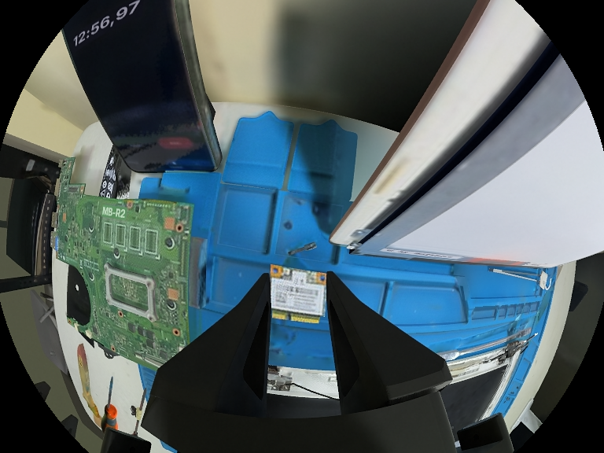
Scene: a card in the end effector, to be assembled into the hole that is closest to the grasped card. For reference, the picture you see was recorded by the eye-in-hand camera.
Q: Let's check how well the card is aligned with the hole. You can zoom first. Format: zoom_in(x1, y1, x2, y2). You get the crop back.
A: zoom_in(100, 140, 410, 450)
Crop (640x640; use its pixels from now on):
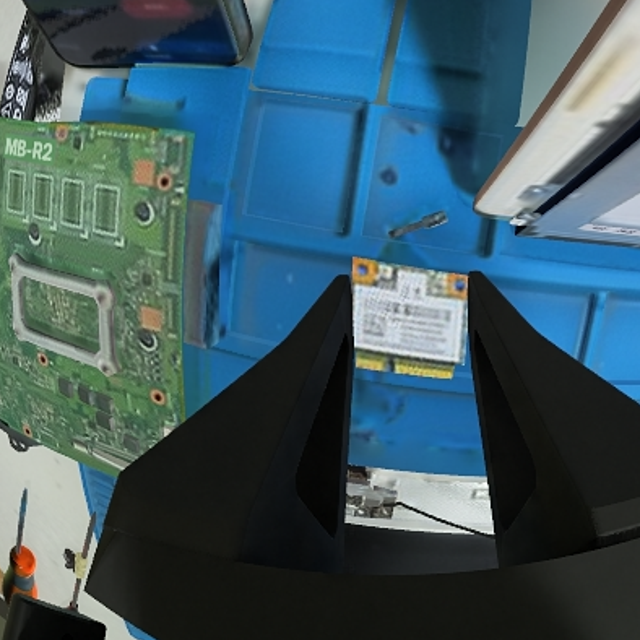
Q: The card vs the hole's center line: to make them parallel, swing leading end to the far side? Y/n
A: no
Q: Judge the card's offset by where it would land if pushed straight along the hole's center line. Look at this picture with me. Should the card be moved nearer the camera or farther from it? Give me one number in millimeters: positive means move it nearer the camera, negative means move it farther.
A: -3.8 mm
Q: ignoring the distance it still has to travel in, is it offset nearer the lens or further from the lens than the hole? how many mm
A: nearer the lens, 3.8 mm
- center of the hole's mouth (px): [408, 322]
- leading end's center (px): [407, 318]
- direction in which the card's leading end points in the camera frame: [-0.01, 0.21, 0.98]
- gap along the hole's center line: 9.2 mm
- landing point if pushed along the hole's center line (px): [408, 310]
